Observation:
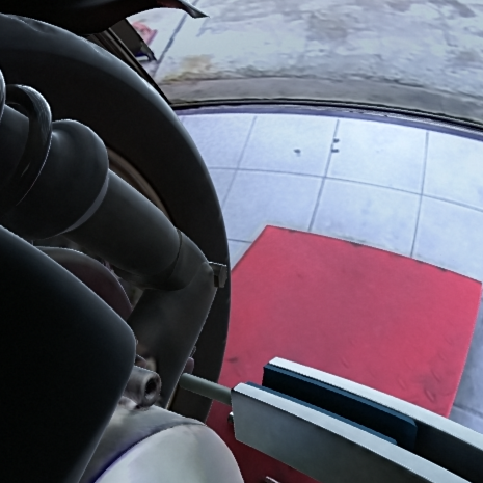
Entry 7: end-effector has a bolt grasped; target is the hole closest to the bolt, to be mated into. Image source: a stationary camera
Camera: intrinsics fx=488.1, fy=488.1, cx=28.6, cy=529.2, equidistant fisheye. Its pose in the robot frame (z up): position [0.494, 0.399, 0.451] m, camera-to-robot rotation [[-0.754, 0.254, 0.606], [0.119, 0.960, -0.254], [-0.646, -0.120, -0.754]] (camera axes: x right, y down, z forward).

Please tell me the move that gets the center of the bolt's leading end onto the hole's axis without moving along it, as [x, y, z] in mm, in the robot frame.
[5.7, 6.3, 0.7]
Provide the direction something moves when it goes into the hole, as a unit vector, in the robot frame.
[0.74, -0.67, 0.00]
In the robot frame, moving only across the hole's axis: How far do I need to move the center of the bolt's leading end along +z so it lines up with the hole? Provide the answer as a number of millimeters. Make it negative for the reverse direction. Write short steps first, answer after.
Move toward the bottom of the picture ≈ 8.2 mm, along [0.65, 0.73, -0.20]
Move to the far side ≈ -2.4 mm, along [-0.14, -0.15, -0.98]
z: 8.2 × -0.2 + -2.4 × -0.98 = 0.7 mm
=> 0.7
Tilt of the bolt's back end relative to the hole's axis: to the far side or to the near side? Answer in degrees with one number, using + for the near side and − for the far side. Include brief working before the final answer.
If it were straight, the bolt would be seen about 60° from end-on
It's seen about 49° from end-on
Its back end leans 60 - 49 = 11° to the near side, so its leading end points to the far side
=> 11
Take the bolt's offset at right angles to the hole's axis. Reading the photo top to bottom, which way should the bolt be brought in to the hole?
Toward the bottom
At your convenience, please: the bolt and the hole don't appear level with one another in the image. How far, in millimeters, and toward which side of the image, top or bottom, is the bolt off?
Toward the top, 8.2 mm
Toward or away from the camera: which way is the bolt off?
Away from the camera
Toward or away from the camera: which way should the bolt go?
Toward the camera
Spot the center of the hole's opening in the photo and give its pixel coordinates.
x=150, y=390
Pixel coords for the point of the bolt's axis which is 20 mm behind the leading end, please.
x=222, y=394
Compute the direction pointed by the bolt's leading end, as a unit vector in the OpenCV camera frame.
[-0.49, -0.46, 0.74]
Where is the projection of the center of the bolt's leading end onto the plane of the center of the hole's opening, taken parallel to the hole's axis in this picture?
x=160, y=372
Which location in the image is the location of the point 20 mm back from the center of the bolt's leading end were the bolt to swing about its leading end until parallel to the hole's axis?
x=227, y=396
